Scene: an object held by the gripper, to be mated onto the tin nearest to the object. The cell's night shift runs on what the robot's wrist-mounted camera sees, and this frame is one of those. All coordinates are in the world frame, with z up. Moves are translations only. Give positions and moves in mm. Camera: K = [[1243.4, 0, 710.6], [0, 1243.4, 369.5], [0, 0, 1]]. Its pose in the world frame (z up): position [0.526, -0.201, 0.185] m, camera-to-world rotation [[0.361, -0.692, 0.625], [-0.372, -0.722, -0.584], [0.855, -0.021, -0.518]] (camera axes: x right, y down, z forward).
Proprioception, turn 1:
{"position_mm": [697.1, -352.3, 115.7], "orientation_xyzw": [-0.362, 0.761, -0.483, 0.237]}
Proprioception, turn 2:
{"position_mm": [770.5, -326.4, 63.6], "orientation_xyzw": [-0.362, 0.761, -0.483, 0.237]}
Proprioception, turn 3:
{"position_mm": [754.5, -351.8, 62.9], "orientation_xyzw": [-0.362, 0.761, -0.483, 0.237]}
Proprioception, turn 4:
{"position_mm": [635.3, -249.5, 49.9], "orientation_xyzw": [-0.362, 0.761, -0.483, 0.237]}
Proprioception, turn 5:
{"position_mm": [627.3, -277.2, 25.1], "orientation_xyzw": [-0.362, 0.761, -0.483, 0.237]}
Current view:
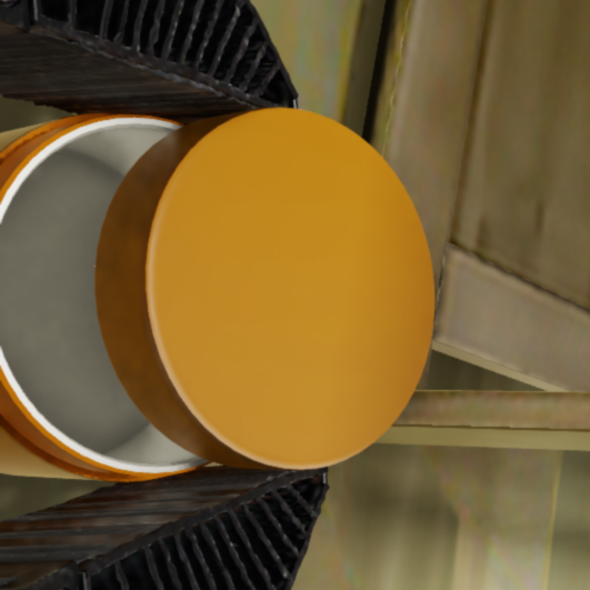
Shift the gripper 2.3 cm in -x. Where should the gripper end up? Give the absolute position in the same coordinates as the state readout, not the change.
[604.3, -277.2, 25.1]
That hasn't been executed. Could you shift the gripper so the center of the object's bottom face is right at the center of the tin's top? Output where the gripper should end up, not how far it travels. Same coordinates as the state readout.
[615.9, -267.8, 23.5]
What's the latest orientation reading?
[-0.362, 0.761, -0.483, 0.237]
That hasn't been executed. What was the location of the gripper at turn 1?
[697.1, -352.3, 115.7]
